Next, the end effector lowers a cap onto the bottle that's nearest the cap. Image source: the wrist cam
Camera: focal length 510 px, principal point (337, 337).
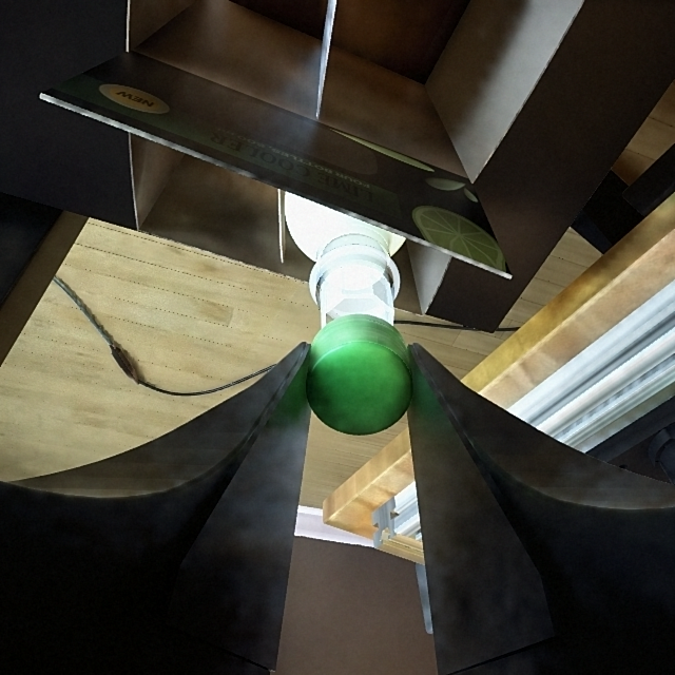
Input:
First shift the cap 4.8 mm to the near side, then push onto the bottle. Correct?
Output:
Not yet. Tilt the cap's back end 17° to the far side, pivoting on its leading end. Then make that move, and guide it straight on.
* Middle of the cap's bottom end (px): (358, 360)
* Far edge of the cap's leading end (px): (361, 403)
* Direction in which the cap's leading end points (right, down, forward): [0.02, -0.39, 0.92]
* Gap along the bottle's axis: 9.0 mm
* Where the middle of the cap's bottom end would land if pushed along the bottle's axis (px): (357, 337)
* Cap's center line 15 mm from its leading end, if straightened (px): (361, 403)
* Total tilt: 17°
